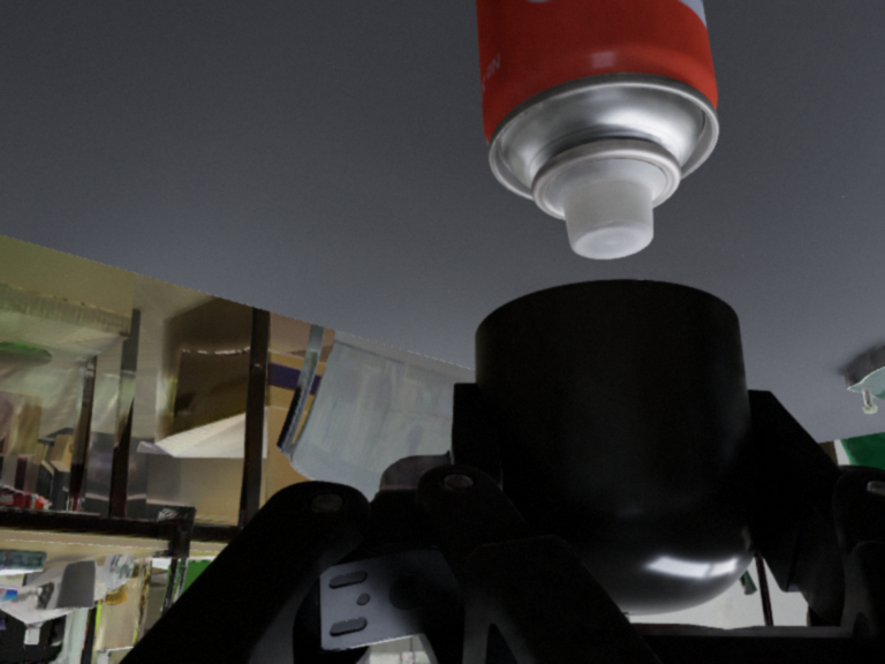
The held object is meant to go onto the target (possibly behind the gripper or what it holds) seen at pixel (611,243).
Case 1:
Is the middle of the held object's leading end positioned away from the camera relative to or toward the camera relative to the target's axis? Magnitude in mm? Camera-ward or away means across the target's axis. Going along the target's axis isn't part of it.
Toward, 4 mm
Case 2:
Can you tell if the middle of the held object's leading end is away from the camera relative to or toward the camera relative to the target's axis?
Toward
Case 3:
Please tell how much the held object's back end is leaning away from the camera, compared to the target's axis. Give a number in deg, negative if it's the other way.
-4
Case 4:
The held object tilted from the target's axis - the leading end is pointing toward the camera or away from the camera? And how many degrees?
Away, 4°
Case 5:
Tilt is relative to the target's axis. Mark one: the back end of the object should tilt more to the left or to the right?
right
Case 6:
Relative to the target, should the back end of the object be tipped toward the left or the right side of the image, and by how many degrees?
Toward the right side, 2 degrees
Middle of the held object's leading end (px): (603, 337)
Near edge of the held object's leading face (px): (596, 279)
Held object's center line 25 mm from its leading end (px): (611, 458)
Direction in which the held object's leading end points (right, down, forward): [0.02, -0.92, 0.40]
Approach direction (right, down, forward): [-0.03, -0.94, 0.34]
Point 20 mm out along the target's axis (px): (621, 331)
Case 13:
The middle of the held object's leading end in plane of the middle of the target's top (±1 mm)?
No
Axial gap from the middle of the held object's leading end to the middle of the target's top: 22 mm
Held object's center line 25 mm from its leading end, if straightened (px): (616, 460)
